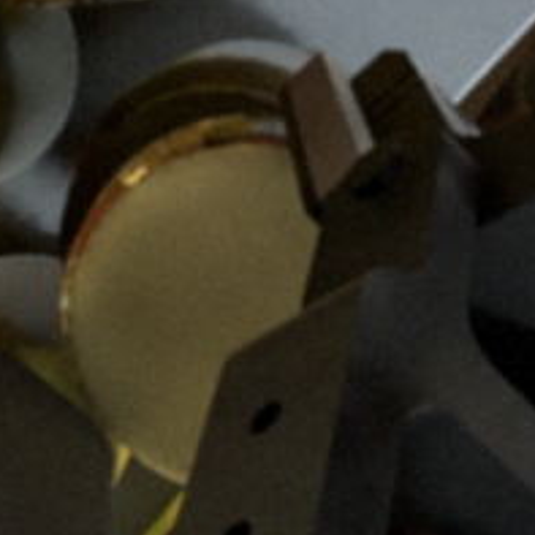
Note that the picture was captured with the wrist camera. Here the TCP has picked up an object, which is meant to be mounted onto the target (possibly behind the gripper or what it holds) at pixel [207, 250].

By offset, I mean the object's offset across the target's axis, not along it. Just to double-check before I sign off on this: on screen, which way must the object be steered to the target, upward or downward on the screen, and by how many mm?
Upward, 4.8 mm
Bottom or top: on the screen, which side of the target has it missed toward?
bottom
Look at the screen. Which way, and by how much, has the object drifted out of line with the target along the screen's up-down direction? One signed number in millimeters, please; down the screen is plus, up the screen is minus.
+4.8 mm
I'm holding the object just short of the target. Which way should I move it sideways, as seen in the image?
Left.
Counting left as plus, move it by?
8.0 mm
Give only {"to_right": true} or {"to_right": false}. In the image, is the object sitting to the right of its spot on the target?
{"to_right": true}
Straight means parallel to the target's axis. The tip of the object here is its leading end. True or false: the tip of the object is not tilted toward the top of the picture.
False
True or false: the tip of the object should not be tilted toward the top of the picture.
True
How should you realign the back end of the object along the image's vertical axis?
Tilt it up
